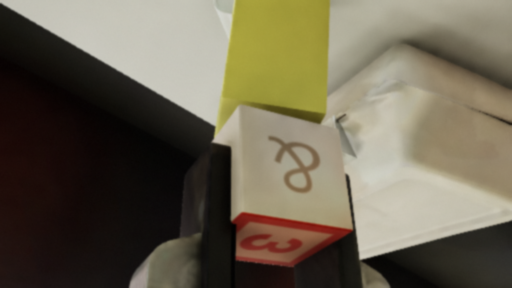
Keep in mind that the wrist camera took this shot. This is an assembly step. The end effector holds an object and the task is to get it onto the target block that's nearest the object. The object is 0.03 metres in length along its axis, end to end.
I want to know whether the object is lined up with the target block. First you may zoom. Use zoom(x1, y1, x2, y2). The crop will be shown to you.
zoom(150, 38, 400, 288)
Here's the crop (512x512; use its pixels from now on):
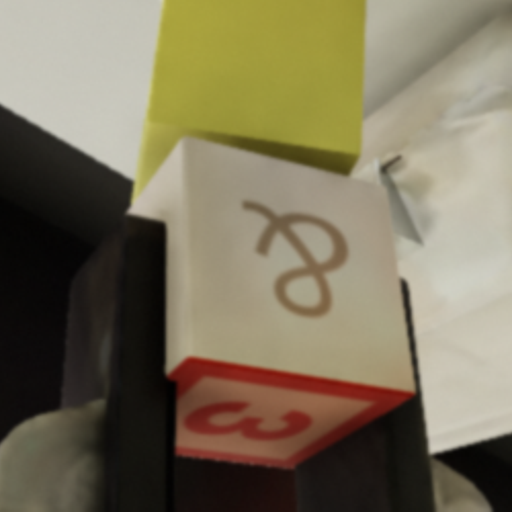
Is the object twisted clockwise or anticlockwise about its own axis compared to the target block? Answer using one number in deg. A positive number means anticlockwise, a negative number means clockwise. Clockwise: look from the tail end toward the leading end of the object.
-16.6
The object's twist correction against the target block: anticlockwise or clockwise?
The twist correction is anticlockwise.
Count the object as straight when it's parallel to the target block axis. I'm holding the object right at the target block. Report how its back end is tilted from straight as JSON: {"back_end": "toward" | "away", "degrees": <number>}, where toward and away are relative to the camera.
{"back_end": "toward", "degrees": 5.3}
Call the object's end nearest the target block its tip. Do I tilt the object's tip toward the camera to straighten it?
Yes.
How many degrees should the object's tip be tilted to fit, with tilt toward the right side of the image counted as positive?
7.0°
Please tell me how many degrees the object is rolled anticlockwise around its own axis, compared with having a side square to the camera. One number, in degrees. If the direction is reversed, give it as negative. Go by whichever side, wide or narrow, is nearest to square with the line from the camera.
-28.0
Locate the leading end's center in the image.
[238, 216]
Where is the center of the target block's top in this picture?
[236, 188]
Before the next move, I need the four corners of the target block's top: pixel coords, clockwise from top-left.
[144, 120], [364, 155], [312, 244], [128, 217]
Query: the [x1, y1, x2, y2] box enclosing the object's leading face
[99, 132, 388, 282]
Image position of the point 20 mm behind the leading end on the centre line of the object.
[245, 347]
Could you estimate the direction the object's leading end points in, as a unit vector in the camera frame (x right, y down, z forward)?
[-0.03, -0.85, 0.52]
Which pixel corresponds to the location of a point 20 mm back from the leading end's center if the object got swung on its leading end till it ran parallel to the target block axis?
[225, 352]
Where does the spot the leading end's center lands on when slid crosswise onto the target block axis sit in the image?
[234, 216]
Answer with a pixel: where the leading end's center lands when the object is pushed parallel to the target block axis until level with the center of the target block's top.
[240, 188]
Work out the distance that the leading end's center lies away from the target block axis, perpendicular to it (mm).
1
